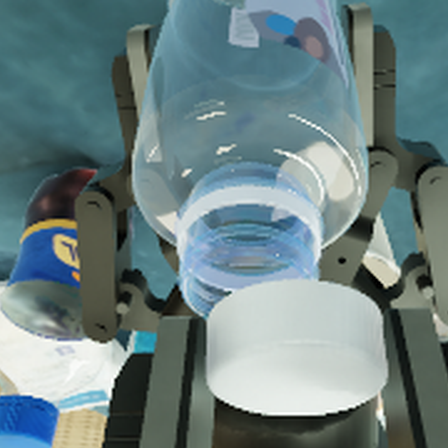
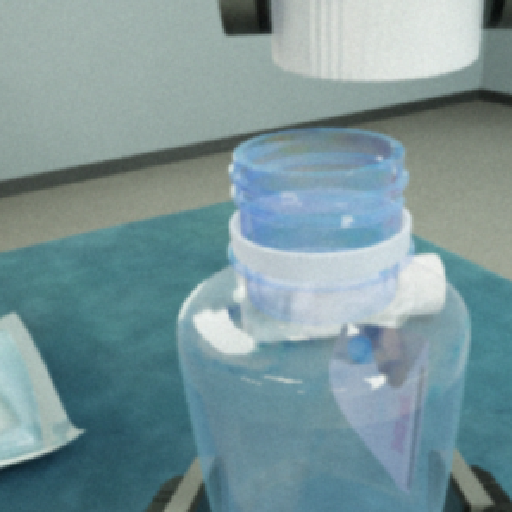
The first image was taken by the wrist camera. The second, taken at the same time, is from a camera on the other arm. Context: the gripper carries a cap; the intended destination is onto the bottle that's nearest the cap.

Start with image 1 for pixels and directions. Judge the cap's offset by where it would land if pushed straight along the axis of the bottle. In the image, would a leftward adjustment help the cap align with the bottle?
Yes
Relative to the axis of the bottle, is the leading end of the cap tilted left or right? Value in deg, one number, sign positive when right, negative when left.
0
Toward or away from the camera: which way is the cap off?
Toward the camera
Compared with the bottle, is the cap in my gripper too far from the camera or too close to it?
It's too close to the camera.
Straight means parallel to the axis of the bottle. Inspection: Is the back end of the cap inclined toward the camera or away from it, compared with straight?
The back end is inclined 5° away from the camera.
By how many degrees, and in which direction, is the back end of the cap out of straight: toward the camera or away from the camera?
5°, away from the camera
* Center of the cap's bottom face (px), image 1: (293, 324)
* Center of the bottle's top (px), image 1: (248, 293)
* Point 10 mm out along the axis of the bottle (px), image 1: (247, 335)
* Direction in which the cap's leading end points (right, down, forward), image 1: [0.01, -0.82, 0.58]
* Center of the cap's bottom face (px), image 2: (374, 54)
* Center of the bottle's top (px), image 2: (318, 148)
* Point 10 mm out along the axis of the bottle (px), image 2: (316, 77)
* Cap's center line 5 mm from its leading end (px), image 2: (375, 15)
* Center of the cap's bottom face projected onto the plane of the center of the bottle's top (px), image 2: (372, 137)
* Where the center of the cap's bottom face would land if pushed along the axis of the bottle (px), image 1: (291, 272)
